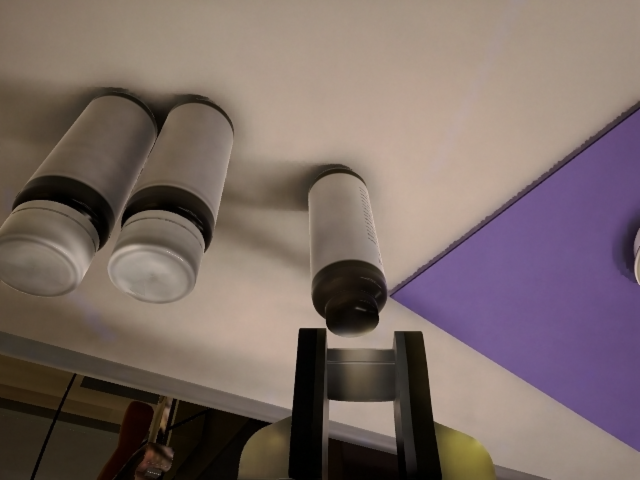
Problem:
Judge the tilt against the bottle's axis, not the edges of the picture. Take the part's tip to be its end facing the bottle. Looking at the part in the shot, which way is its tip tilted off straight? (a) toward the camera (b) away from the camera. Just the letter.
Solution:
a
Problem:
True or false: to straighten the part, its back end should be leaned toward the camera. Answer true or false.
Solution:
true
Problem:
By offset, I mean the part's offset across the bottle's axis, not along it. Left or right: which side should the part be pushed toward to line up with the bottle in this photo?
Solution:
left
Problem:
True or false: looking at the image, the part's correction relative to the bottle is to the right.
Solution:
False
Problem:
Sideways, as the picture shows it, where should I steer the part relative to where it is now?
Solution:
Further left
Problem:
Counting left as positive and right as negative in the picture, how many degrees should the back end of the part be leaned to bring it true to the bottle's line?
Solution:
-6.4°
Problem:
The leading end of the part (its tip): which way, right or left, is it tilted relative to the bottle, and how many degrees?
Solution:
Right, 6.4°
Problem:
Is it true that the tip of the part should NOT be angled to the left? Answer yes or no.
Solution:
no
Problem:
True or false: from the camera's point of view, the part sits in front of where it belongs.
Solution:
False
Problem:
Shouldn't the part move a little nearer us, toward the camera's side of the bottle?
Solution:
Yes
